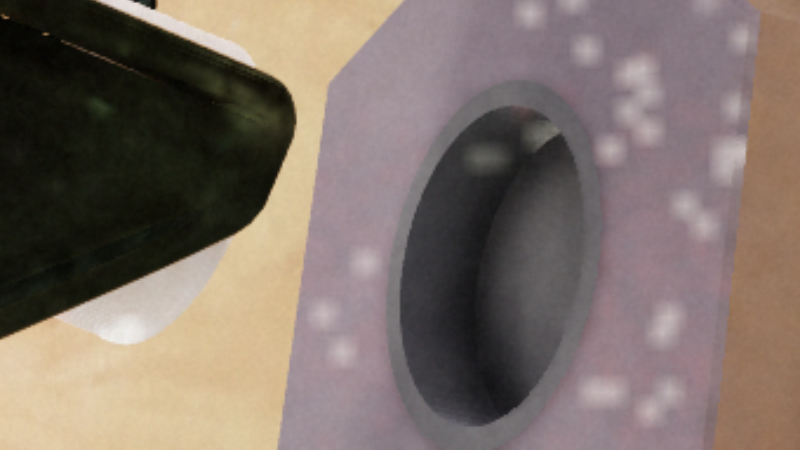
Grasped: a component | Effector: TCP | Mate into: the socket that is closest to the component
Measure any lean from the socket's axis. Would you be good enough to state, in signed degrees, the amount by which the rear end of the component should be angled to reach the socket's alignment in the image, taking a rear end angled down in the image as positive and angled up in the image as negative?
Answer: +9°
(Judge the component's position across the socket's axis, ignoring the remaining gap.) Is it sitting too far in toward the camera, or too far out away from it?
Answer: Too far out away from it
